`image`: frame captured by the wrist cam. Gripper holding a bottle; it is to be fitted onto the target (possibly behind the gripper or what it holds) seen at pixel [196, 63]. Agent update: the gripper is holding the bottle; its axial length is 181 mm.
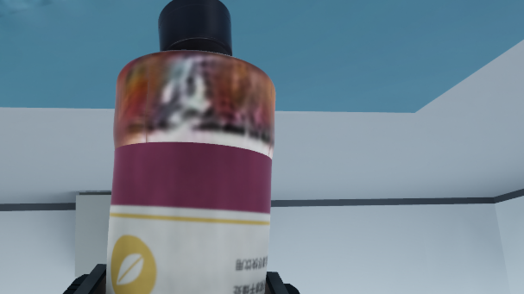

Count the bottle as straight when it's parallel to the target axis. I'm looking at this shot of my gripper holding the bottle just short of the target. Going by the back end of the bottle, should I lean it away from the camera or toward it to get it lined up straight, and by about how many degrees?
Toward the camera, 12°
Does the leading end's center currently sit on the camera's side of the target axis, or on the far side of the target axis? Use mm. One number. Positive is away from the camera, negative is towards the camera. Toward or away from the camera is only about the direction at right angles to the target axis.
-3.0
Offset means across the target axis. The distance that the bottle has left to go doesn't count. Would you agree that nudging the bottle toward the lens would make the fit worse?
Yes
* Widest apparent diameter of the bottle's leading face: 147 px
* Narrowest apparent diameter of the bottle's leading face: 59 px
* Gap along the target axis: 10.1 mm
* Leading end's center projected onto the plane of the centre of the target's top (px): (195, 58)
